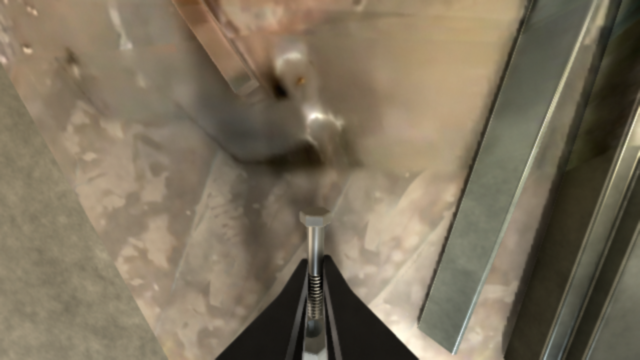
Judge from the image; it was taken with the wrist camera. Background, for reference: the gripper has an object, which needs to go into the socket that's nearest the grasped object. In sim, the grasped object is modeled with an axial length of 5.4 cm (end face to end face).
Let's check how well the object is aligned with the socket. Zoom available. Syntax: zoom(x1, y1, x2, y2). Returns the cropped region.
zoom(230, 220, 360, 350)
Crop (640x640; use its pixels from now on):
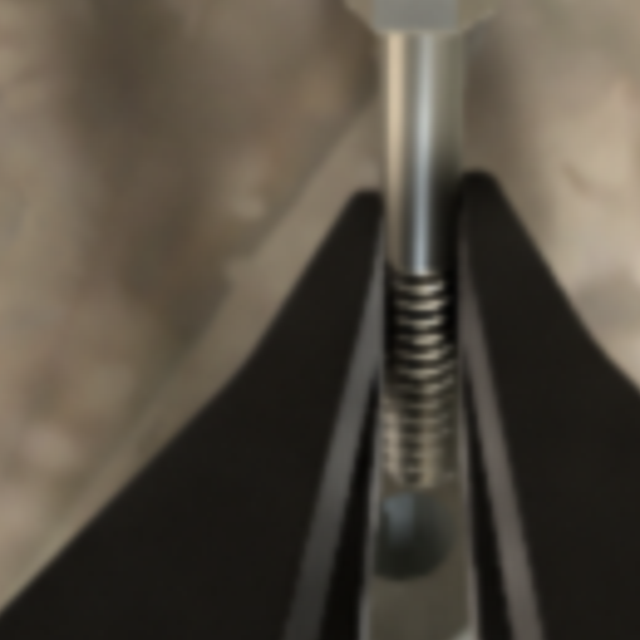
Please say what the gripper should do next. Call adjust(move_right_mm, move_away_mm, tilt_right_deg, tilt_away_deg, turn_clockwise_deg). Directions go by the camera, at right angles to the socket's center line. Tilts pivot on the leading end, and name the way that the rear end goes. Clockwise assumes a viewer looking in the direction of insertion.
adjust(-2.5, 0.0, -5, 1, 0)
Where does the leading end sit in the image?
(421, 461)
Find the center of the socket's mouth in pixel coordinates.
(405, 534)
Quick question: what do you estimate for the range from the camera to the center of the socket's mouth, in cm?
13.6 cm
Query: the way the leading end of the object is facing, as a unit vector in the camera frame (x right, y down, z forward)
[0.00, 0.98, 0.19]
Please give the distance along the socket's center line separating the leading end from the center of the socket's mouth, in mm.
8.3
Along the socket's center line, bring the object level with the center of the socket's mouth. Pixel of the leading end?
(428, 531)
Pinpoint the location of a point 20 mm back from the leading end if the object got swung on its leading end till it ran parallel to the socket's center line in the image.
(402, 286)
